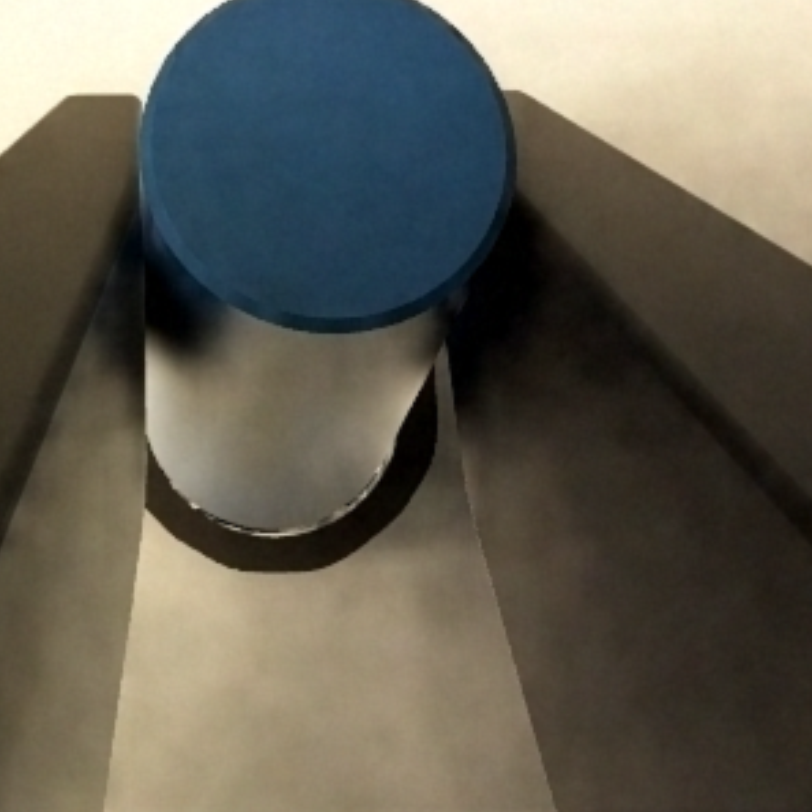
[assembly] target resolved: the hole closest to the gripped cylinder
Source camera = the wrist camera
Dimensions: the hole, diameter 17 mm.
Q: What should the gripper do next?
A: Tilt the gripped cylinder's top 2.9 degrees left and 10.9 degrees down in the image, pivoting on its leading end. Then slide it straight in.
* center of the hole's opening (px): [272, 403]
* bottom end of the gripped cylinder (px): [268, 401]
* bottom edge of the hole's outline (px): [273, 537]
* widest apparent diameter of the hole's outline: 264 px
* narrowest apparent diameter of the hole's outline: 255 px
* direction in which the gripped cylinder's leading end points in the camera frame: [-0.01, 0.42, 0.91]
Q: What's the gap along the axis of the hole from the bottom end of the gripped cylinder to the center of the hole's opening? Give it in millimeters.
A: Hard to tell when looking along the axis: about 3 to 18 mm. A side view would help.
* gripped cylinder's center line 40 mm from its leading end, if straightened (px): [272, 374]
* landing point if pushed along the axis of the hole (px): [268, 404]
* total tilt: 11.2 degrees
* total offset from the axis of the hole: 0.3 mm
